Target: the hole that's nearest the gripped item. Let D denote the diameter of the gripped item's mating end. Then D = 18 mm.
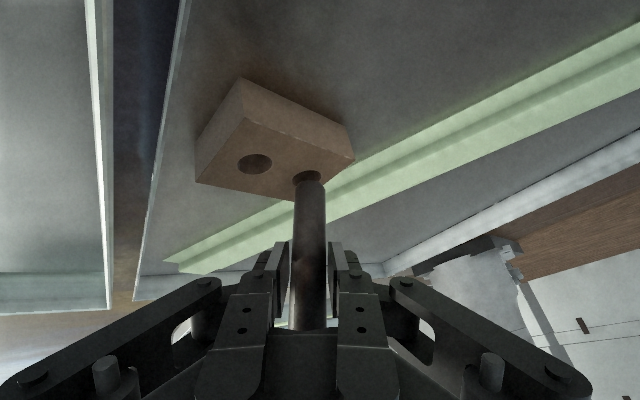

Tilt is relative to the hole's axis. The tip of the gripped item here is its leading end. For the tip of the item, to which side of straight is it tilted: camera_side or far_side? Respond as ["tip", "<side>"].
["tip", "camera_side"]
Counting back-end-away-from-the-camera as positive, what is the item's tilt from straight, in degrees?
3 degrees
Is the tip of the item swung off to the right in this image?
Yes.
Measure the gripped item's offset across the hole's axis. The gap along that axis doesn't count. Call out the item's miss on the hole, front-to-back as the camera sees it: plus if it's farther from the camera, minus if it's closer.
-8.9 mm
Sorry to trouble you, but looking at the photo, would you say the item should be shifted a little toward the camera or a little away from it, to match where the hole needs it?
away
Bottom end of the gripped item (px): (310, 186)
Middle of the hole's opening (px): (306, 178)
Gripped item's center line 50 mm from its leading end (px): (308, 272)
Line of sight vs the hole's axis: 59°
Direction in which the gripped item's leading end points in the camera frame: [0.01, -0.92, 0.40]
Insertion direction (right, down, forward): [-0.21, -0.87, 0.45]
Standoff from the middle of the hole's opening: 10.7 mm
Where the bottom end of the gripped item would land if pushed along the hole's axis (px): (306, 171)
